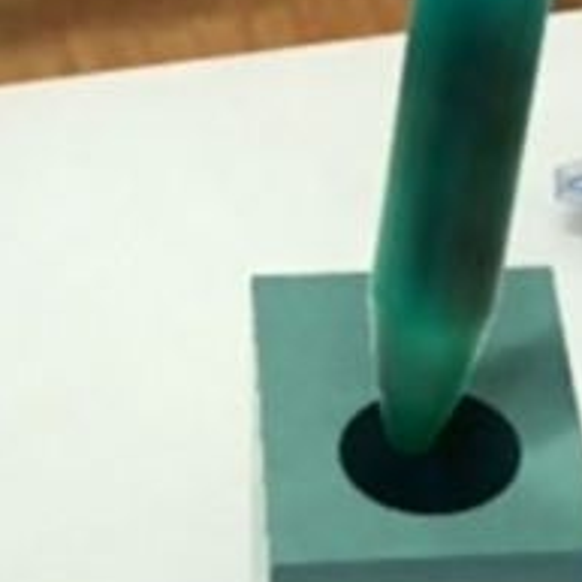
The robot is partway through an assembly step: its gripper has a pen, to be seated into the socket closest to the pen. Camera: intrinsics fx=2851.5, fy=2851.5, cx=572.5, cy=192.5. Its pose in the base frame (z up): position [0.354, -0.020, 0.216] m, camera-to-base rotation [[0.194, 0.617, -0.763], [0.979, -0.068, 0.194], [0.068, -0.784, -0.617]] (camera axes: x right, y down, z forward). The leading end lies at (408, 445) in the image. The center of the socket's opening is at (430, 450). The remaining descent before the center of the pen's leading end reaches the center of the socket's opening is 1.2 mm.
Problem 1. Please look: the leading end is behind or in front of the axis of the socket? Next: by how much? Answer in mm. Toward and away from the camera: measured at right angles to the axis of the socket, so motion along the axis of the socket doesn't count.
in front, 0.8 mm

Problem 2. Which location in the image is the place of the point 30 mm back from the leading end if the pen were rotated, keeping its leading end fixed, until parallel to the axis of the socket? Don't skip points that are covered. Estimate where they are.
(422, 139)

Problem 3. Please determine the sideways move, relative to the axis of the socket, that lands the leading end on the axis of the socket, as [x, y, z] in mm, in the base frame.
[-0.5, 1.8, 0.0]

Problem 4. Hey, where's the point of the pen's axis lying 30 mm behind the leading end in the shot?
(465, 97)

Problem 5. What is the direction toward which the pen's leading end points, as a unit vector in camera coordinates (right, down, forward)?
[-0.16, 0.89, 0.42]

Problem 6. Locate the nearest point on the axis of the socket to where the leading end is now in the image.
(430, 439)

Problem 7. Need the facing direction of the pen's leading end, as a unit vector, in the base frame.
[0.20, -0.14, -0.97]

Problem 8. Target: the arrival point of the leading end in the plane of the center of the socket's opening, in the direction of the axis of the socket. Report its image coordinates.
(408, 456)

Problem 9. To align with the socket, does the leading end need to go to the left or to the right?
right

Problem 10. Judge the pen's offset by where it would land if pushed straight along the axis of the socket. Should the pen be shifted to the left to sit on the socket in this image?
No

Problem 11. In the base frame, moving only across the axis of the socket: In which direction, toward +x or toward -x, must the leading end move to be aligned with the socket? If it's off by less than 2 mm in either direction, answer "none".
none

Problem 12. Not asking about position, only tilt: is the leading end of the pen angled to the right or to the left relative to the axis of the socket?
left

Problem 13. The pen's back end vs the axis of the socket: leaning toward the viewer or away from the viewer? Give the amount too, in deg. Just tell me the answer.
away, 13°

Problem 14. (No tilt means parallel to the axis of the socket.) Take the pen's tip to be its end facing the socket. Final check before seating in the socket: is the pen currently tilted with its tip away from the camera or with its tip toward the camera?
It is tilted with its tip 13° toward the camera.
